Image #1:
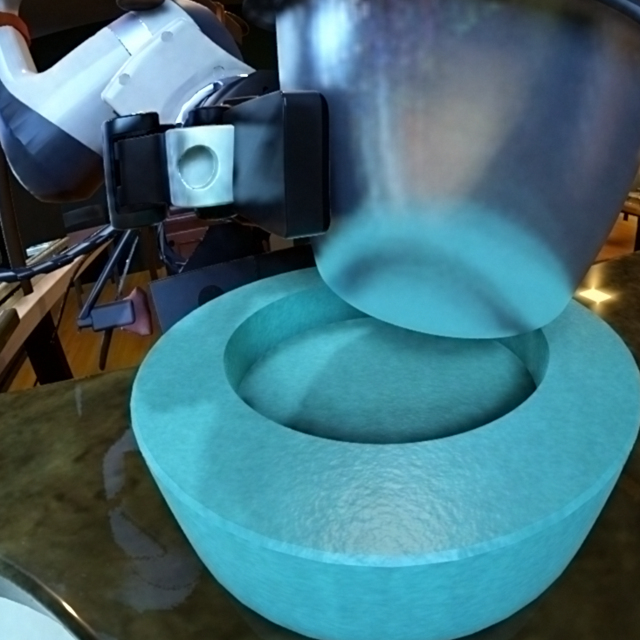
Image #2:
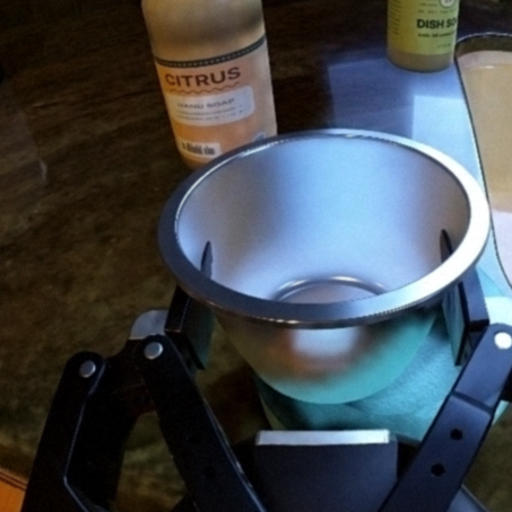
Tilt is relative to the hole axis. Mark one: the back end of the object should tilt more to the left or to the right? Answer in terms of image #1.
left
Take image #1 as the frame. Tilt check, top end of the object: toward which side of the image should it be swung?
Left
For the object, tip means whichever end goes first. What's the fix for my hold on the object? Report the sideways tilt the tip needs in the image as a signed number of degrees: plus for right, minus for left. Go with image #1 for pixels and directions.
7°
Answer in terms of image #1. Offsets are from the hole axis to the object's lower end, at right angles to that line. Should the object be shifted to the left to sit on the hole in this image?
Yes
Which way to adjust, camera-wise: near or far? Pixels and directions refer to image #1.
Near.
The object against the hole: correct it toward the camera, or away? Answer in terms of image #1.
toward the camera
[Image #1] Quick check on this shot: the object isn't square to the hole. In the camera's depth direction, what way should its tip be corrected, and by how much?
Toward the camera, 6°
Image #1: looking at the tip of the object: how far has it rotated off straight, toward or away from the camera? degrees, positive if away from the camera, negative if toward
+6°
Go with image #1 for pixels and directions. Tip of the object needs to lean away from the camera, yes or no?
No
